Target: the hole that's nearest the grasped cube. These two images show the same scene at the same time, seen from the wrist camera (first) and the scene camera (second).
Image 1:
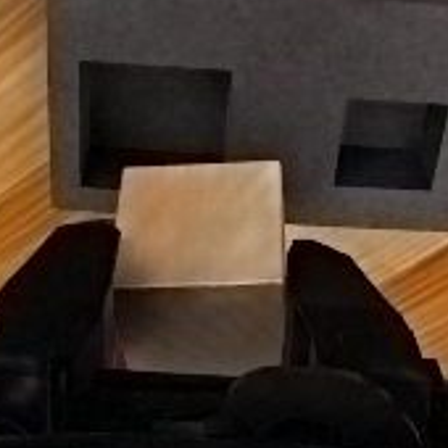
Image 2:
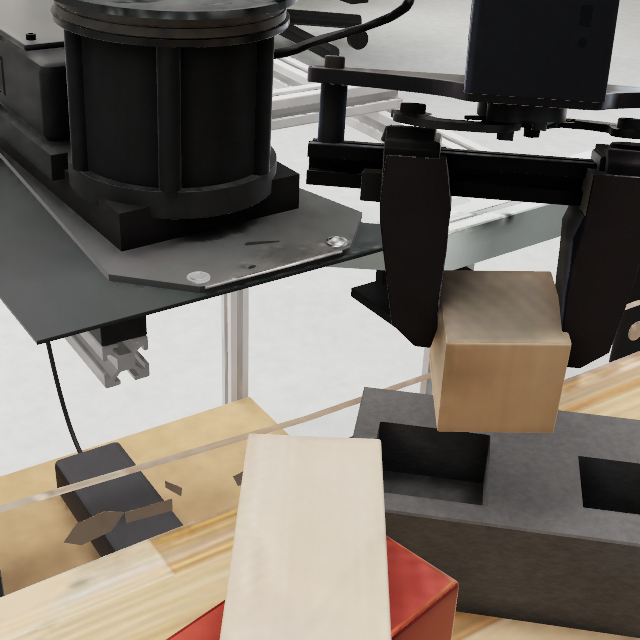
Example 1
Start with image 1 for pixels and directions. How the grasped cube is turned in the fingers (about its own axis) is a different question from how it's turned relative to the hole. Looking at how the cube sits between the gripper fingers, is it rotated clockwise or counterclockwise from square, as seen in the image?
Counterclockwise
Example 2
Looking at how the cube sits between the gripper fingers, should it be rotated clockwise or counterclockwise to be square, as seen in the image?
Clockwise
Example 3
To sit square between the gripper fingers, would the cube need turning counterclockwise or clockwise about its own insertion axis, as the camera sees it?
Clockwise
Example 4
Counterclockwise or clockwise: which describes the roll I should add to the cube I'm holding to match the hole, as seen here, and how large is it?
Clockwise, 8.9°.
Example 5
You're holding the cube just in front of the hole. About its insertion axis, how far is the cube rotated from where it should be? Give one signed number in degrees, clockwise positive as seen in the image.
-8.9°
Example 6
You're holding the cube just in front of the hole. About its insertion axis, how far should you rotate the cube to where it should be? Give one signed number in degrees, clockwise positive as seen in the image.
+8.9°
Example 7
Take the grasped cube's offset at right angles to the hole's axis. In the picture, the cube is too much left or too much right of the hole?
Too much right
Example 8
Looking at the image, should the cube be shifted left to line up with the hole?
Yes
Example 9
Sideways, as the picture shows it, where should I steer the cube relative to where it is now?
Further left
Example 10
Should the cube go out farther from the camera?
No
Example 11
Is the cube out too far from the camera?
Yes
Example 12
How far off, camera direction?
2.3 mm too far from the camera.
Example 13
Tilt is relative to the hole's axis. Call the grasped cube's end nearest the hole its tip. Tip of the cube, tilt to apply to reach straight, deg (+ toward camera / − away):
-9.6°
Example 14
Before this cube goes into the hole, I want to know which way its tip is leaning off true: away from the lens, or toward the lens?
Toward the lens
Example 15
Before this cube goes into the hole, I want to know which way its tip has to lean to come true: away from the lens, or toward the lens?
Away from the lens
